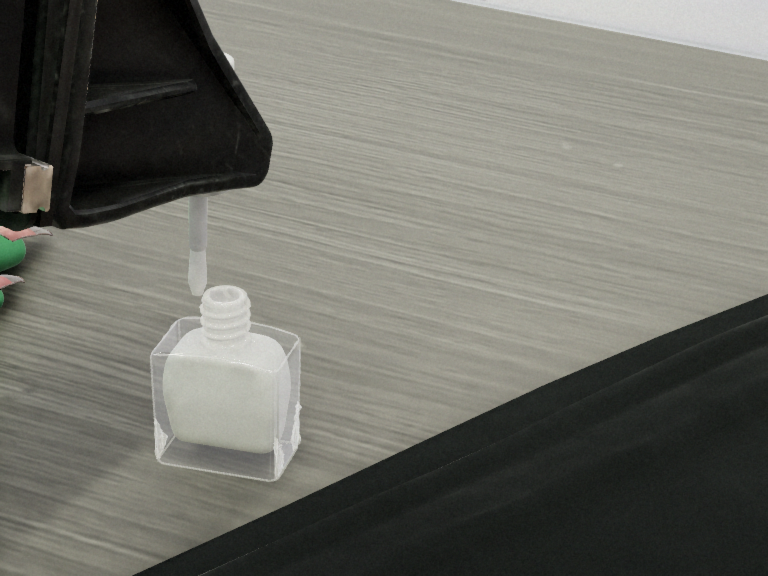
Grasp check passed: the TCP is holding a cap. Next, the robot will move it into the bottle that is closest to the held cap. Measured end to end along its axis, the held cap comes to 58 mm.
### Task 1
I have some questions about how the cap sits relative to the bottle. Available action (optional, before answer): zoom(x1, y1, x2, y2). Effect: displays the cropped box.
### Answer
zoom(110, 150, 290, 330)
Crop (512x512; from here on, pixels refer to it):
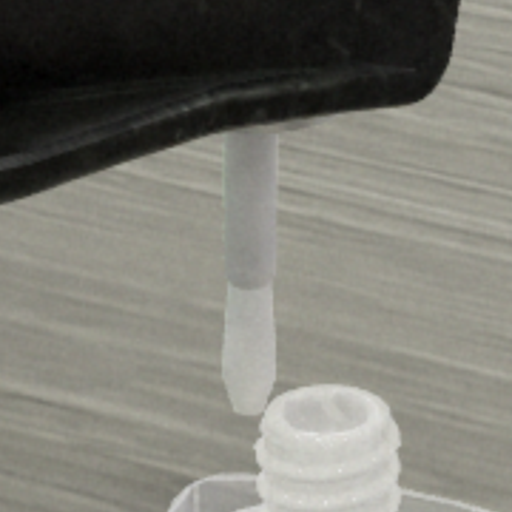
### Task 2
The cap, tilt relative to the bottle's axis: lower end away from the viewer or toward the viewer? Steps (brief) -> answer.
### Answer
If it were straight, the cap would be seen about 63° from end-on
It's seen about 67° from end-on
Its back end leans 67 - 63 = 4° away from the viewer, so its lower end points toward the viewer
=> toward
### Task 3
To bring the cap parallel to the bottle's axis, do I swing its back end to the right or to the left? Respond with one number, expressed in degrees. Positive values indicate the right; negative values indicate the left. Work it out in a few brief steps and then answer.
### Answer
Lower end at (248, 410)
20 mm back along its center line: (250, 183)
If it were straight, that would be at (242, 189)
The difference has a component of 7.7 px to the right
At about 12.4 px/mm, that's 7.7 / 12.4 = 0.6 mm
Its back end leans asin(0.6 / 20) = 2° that way, so its lower end points to the left
=> -2
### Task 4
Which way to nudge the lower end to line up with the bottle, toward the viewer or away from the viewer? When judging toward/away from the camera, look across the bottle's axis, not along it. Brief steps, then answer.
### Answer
Lower end at (248, 410), bottle at (326, 410)
Gap along the axis ≈ 0.8 mm
Pushed straight in, it lands at (249, 418)
Its miss has a component of 5.7 px toward the viewer
Scale that way ≈ 5.54 px/mm
Offset = 5.7 / 5.54 = 1.0 mm
=> away
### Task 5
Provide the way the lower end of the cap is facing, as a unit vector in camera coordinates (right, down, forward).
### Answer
[-0.04, 0.92, 0.39]
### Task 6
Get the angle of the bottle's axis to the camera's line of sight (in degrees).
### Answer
63°
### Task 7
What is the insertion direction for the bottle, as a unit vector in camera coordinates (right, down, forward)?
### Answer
[-0.01, 0.89, 0.45]
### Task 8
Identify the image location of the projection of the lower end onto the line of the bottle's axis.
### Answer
(326, 402)
